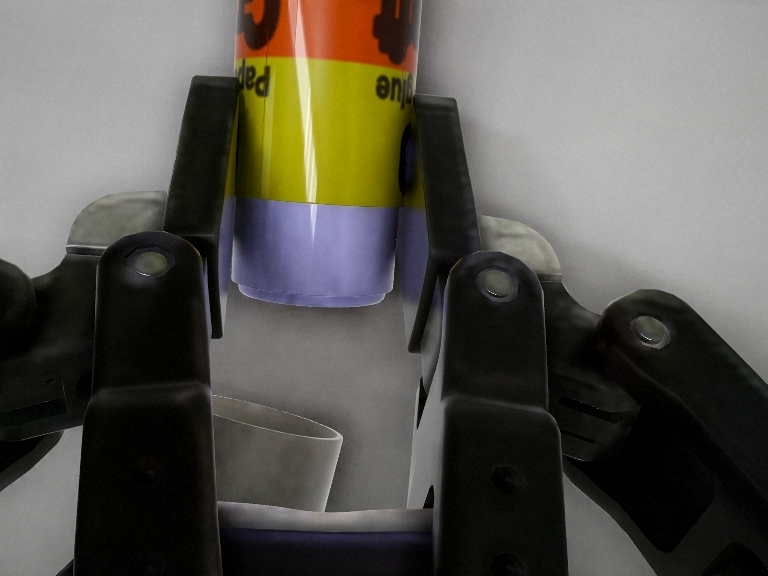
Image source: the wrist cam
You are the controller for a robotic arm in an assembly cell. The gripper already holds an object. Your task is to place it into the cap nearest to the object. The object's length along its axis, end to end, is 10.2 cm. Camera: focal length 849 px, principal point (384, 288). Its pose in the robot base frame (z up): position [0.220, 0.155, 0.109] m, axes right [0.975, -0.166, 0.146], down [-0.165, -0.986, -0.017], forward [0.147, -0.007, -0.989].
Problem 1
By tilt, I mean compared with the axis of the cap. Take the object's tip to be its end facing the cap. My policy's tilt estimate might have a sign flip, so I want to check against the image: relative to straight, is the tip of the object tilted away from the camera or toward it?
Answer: The tip is tilted away from the camera.

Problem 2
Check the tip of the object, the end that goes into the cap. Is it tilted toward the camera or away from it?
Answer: Away from it

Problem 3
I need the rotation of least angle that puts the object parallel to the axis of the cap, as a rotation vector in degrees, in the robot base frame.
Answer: [-9, 4, -12]
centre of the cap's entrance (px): (258, 414)

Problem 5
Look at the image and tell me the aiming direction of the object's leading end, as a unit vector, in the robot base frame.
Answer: [-0.21, -0.96, -0.17]
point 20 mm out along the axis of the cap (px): (290, 297)
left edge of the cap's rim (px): (176, 394)
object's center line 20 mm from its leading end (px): (319, 175)

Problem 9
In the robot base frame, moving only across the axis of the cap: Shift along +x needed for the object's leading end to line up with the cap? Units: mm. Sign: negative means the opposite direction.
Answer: -3.1
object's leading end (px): (312, 295)
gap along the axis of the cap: 21.2 mm
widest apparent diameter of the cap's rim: 167 px
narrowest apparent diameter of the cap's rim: 21 px
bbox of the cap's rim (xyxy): [176, 392, 338, 438]
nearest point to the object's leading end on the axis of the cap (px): (292, 289)

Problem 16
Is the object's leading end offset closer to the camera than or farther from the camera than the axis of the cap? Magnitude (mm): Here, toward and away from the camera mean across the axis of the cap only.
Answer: 1.5 mm farther

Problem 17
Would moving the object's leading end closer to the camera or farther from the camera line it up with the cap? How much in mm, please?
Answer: 1.5 mm closer

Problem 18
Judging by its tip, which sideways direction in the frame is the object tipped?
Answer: Right

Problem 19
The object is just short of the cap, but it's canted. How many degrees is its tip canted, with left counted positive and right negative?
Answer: -11.7°

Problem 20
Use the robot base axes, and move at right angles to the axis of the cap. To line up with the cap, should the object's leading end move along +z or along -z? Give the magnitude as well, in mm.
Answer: 1.4 mm +z
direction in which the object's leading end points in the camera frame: [-0.07, 0.99, 0.14]
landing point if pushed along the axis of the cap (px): (278, 418)
